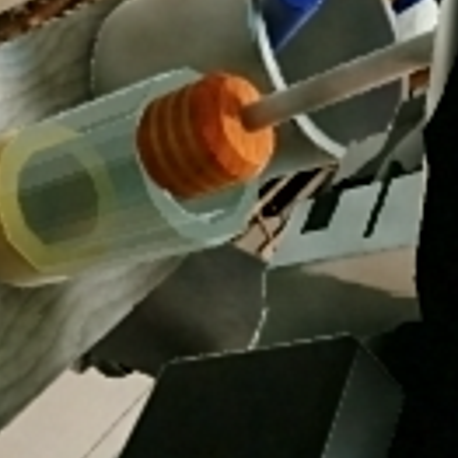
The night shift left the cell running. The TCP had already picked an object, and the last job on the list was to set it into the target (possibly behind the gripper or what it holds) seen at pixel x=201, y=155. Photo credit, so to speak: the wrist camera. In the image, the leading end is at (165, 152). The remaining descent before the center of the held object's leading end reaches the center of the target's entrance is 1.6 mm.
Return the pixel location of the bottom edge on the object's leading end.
(181, 195)

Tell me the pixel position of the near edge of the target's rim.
(156, 169)

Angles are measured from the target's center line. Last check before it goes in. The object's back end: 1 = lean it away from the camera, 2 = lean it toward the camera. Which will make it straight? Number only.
2

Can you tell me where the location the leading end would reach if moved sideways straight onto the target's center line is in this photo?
(205, 154)

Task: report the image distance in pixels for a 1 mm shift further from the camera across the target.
2.5

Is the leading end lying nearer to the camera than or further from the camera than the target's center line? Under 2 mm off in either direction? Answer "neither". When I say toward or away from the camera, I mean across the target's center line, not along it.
Nearer

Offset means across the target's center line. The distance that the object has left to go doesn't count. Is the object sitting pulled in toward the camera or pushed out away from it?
Pulled in toward the camera, 14.4 mm.

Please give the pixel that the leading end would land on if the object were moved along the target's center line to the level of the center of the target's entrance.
(160, 153)

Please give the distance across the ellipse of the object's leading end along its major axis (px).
93 px

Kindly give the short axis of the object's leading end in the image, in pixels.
55 px

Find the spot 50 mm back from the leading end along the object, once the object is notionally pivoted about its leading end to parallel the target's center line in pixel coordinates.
(324, 101)

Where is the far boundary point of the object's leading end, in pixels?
(190, 144)

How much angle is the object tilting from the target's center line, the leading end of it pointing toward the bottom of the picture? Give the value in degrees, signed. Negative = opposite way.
3.1

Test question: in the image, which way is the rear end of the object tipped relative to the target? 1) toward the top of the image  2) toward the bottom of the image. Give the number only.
1

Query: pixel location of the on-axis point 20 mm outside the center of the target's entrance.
(258, 138)

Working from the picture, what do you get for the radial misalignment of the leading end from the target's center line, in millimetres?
14.8 mm
